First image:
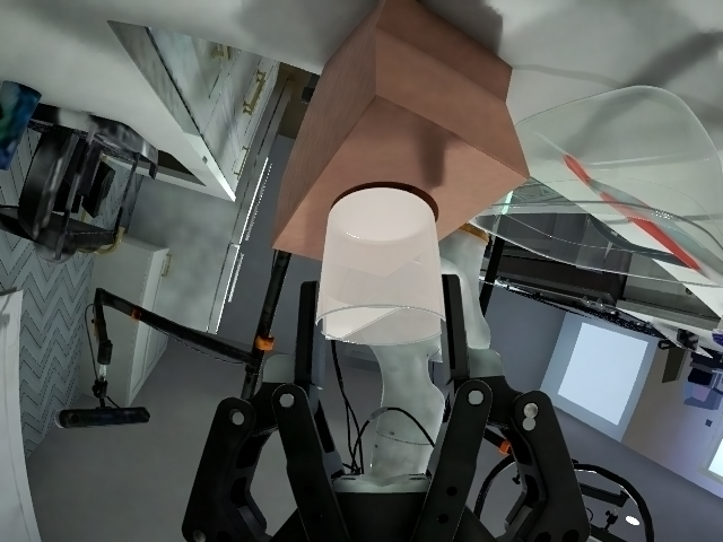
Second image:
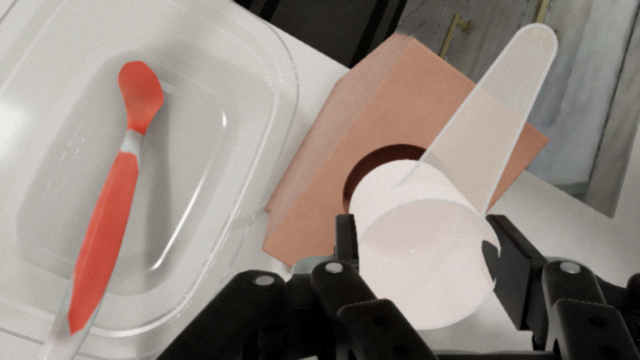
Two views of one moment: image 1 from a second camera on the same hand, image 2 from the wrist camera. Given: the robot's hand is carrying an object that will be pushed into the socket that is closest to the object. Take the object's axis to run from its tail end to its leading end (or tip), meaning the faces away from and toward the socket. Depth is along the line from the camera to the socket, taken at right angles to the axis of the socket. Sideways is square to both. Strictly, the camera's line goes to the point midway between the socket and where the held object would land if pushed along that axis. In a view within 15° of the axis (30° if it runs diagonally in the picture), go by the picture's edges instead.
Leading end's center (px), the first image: (381, 217)
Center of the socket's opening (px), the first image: (384, 216)
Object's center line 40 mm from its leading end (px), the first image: (381, 307)
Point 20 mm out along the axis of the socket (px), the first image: (384, 257)
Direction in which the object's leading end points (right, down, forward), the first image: [0.02, -0.90, 0.43]
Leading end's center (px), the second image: (401, 208)
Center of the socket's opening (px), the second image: (398, 198)
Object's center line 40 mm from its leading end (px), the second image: (421, 255)
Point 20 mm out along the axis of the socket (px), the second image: (406, 217)
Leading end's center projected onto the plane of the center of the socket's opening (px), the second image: (400, 205)
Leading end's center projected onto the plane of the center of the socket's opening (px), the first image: (381, 211)
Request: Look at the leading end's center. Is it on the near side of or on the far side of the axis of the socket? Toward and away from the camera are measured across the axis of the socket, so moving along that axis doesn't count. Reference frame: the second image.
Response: Far side
